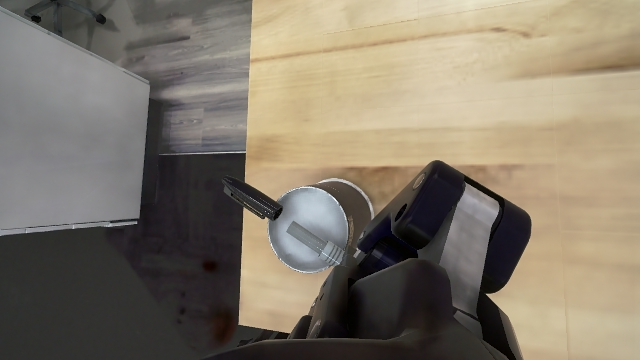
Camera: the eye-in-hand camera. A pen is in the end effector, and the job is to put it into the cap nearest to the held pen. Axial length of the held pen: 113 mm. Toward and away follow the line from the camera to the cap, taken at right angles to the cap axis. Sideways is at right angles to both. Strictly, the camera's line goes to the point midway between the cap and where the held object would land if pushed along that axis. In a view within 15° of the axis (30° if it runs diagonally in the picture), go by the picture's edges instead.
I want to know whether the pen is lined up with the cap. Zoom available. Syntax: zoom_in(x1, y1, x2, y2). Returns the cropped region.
zoom_in(240, 170, 340, 270)
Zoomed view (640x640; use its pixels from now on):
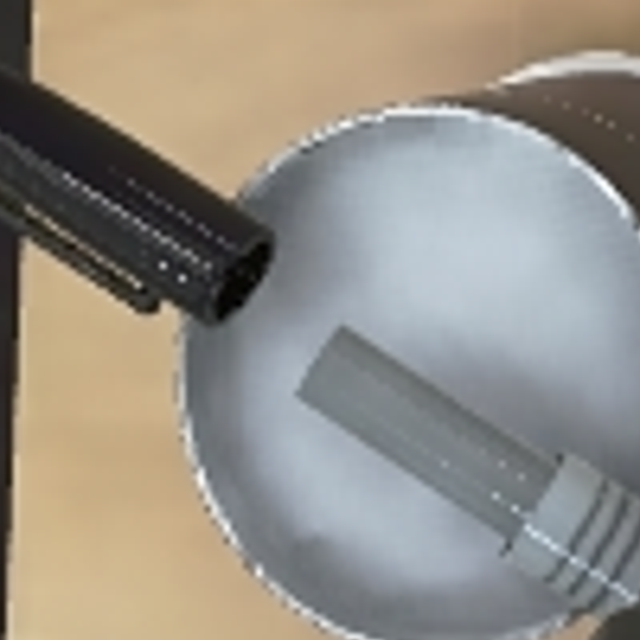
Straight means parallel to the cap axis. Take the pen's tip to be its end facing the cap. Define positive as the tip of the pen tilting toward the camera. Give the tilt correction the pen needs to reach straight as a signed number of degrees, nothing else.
-10
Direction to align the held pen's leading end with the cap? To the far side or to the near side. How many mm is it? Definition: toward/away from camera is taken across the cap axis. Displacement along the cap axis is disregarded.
Unclear from this view: probably between 4.0 mm to the far side and 13.0 mm to the far side. A closer look or another angle would help.
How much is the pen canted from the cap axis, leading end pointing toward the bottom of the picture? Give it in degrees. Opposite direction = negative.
0
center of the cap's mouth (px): (242, 279)
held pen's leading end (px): (319, 359)
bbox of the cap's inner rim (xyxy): [212, 239, 271, 319]
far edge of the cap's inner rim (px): (254, 288)
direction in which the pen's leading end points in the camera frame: [-0.84, -0.54, 0.09]
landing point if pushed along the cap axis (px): (214, 289)
